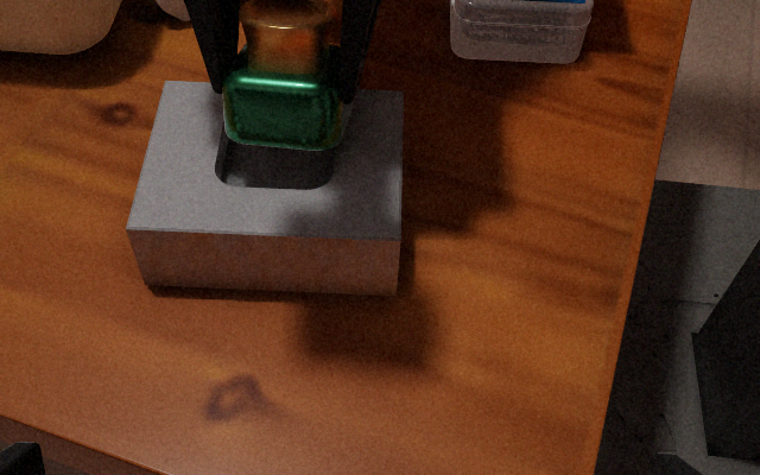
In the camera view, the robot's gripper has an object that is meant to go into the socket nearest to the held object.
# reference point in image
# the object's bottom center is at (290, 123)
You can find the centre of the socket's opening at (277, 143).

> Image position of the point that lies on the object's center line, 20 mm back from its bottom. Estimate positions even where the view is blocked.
(289, 70)

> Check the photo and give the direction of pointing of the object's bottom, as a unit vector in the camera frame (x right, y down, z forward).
[-0.04, 0.82, 0.57]

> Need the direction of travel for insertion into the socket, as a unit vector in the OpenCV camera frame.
[-0.03, 0.60, 0.80]

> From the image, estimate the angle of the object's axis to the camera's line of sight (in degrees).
63

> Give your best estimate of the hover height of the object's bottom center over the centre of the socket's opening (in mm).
8.4

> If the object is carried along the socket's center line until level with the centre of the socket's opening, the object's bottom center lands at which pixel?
(292, 140)

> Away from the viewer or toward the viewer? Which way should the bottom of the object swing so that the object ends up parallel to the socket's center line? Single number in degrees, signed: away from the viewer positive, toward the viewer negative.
19

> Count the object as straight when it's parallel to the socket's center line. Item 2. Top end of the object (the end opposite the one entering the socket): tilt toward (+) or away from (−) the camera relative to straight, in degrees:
-19°

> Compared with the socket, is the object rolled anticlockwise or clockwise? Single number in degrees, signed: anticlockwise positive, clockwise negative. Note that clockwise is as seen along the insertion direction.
-6

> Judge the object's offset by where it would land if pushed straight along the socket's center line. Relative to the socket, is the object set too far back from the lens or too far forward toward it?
Too far back from the lens, 1.3 mm.

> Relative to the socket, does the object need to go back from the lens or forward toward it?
Forward toward the lens, 1.3 mm.

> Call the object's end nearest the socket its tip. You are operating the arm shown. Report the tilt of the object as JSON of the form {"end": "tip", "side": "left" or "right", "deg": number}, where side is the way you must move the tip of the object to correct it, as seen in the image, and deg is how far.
{"end": "tip", "side": "right", "deg": 3}

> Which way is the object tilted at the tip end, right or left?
Left

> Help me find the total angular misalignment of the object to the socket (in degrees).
19
